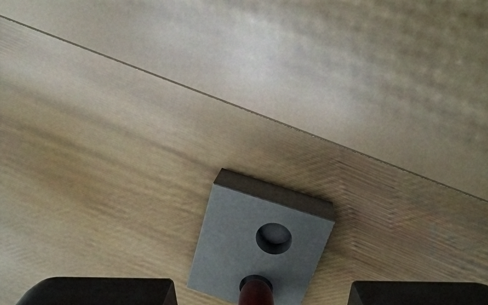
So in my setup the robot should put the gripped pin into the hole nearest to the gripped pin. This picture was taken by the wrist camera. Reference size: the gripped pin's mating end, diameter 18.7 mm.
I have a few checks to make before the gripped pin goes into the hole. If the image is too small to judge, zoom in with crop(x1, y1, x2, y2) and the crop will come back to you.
crop(220, 205, 320, 305)
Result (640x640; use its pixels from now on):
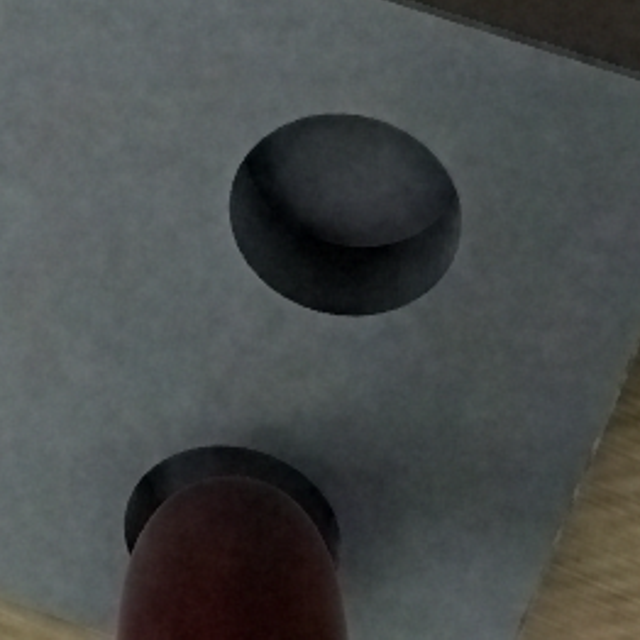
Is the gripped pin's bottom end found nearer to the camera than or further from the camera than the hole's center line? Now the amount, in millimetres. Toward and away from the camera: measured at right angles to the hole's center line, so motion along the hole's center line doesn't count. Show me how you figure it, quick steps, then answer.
Leading end at (230, 565), hole at (231, 537)
Gap along the axis ≈ 4.1 mm
Pushed straight in, it lands at (236, 533)
Its miss has a component of 4.8 px nearer to the camera
Scale that way ≈ 9.16 px/mm
Offset = 4.8 / 9.16 = 0.5 mm
Final answer: nearer, 0.5 mm
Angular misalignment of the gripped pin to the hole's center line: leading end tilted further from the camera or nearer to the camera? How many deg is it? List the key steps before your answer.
If it were straight, the gripped pin would be seen about 41° from end-on
It's seen about 24° from end-on
Its tail end leans 41 - 24 = 17° nearer to the camera, so its leading end points further from the camera
Final answer: further, 17 degrees
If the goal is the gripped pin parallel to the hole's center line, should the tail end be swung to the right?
no
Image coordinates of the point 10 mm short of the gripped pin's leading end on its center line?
(231, 617)
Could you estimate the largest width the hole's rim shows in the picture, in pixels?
221 px
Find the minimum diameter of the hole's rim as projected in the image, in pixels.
177 px
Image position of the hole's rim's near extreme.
(248, 448)
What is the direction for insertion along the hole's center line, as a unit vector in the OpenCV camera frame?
[0.16, -0.32, 0.93]
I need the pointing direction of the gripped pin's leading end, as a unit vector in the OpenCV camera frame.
[0.02, -0.05, 1.00]
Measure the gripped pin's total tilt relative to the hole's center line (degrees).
18 degrees
